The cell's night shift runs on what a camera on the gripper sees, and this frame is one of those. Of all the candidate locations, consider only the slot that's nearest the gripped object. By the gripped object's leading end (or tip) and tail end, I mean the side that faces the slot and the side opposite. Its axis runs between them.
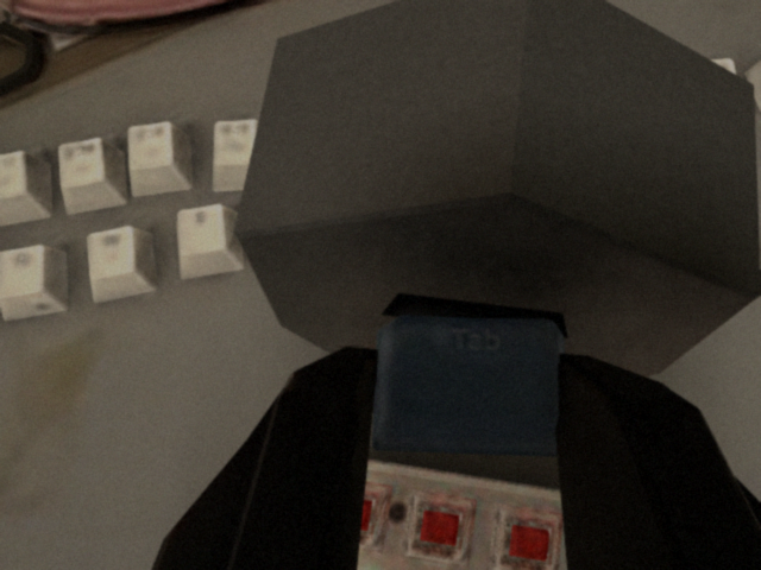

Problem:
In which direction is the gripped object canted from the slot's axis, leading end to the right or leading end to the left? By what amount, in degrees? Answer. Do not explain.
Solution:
Left, 6 degrees

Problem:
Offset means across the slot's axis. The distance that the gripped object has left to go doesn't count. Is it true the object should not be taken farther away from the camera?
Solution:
No

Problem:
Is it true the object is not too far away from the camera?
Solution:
Yes
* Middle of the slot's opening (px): [476, 315]
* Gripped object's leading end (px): [472, 321]
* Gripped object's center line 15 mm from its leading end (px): [473, 425]
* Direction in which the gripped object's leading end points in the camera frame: [0.04, -0.93, 0.36]
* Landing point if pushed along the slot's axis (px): [474, 300]
